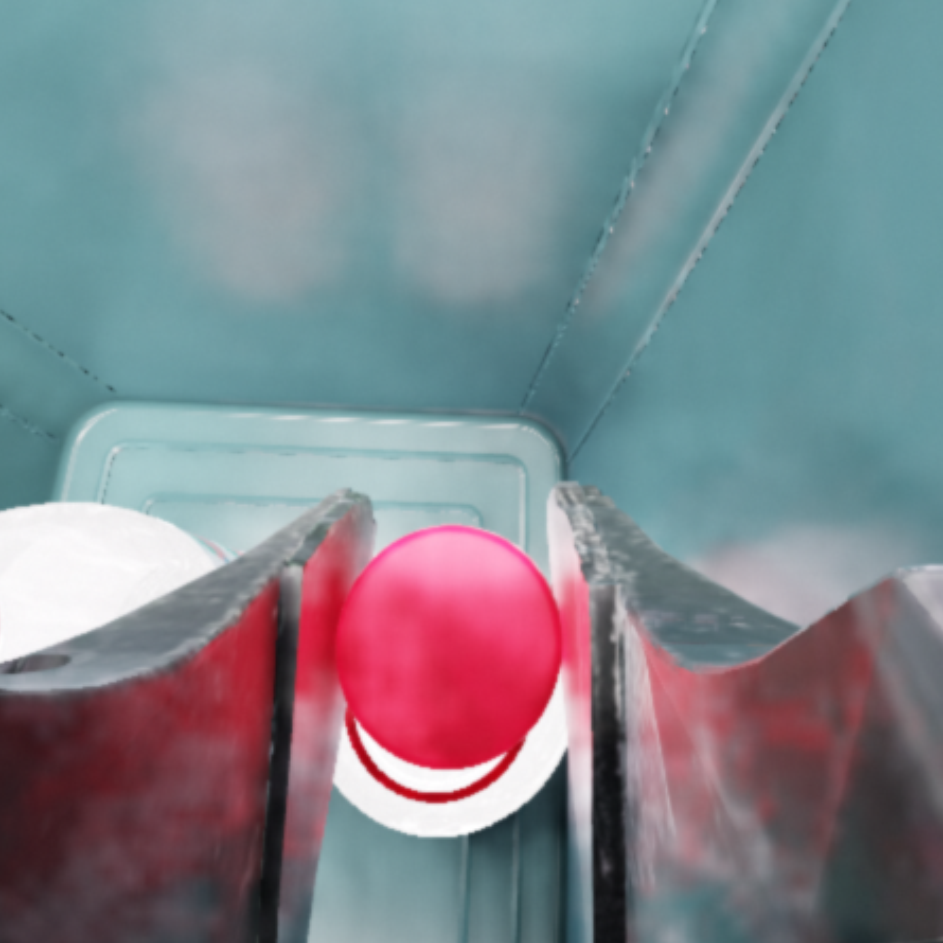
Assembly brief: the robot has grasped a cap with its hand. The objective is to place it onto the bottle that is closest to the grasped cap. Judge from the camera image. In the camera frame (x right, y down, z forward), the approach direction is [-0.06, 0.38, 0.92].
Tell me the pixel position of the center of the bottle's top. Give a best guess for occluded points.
(438, 698)
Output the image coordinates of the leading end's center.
(456, 635)
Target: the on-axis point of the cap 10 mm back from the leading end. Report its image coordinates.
(450, 641)
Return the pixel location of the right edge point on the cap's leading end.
(562, 636)
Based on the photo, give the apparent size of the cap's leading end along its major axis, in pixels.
228 px
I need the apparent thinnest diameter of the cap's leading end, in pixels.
210 px
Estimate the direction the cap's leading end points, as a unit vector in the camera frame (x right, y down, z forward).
[0.03, 0.31, 0.95]
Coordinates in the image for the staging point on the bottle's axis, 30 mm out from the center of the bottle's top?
(433, 716)
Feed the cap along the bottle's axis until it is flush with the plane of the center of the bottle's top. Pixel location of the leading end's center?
(456, 635)
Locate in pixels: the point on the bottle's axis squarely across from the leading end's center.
(437, 700)
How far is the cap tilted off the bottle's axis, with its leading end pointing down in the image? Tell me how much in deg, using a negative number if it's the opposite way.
-4
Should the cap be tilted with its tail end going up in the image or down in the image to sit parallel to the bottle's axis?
Up
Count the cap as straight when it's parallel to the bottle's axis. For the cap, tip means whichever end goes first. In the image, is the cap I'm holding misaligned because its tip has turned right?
Yes
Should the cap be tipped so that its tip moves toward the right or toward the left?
Its tip should move toward the left.
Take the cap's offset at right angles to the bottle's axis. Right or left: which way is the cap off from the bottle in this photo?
It's off to the right.
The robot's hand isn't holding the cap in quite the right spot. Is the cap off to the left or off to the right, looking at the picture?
It's off to the right.
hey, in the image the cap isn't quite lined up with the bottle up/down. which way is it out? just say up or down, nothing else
up
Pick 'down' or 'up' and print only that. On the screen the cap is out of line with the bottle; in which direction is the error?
up
